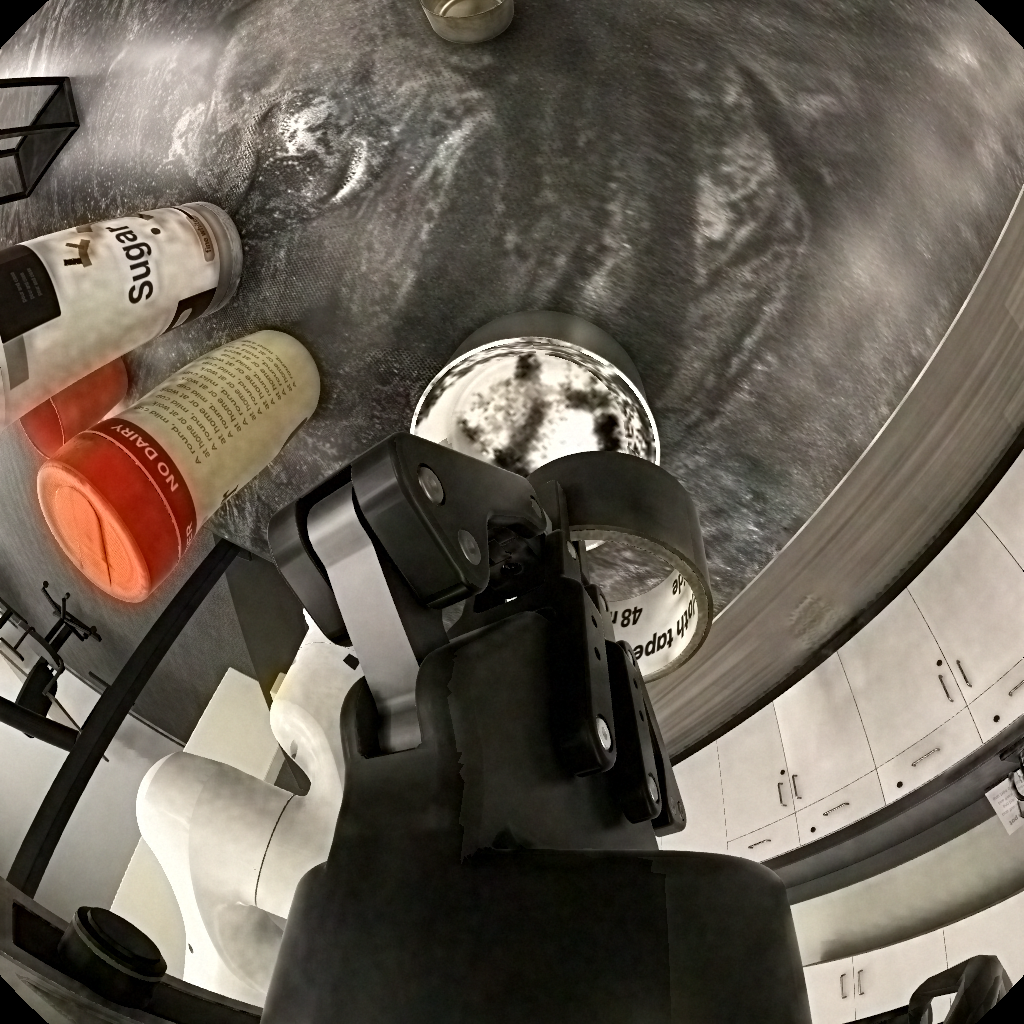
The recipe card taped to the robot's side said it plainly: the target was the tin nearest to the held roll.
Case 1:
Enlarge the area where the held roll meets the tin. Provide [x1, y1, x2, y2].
[400, 200, 980, 780]
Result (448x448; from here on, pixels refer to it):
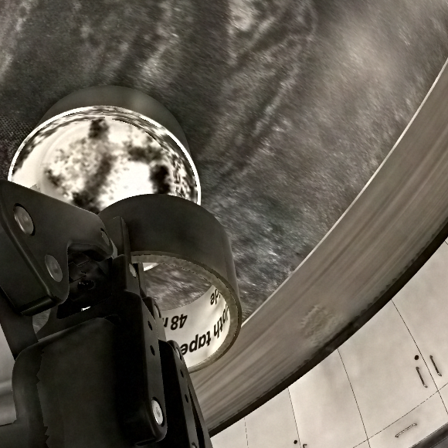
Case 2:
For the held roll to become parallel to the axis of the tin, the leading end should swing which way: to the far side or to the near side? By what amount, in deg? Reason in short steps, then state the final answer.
Leading end at [155, 262]
20 mm back along its center line: [153, 285]
If it were straight, that would be at [156, 285]
The difference has a component of 0.2 px to the near side
At about 1.41 px/mm, that's 0.2 / 1.41 = 0.1 mm
Its tail end leans asin(0.1 / 20) = 0° that way
Answer: 0°
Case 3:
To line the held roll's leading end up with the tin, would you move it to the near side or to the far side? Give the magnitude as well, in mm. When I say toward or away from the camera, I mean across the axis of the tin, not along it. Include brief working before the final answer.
Leading end at [155, 262], tin at [102, 202]
Gap along the axis ≈ 27.0 mm
Pushed straight in, it lands at [154, 235]
Its miss has a component of 29.5 px to the far side
Scale that way ≈ 1.38 px/mm
Offset = 29.5 / 1.38 = 21.4 mm
Answer: Near side, 21.4 mm
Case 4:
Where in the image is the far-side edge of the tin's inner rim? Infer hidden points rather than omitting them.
[101, 274]
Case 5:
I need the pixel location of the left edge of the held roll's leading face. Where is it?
[79, 254]
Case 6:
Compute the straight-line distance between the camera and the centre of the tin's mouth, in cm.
22.1 cm
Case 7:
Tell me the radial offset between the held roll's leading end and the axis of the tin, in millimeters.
39.4 mm
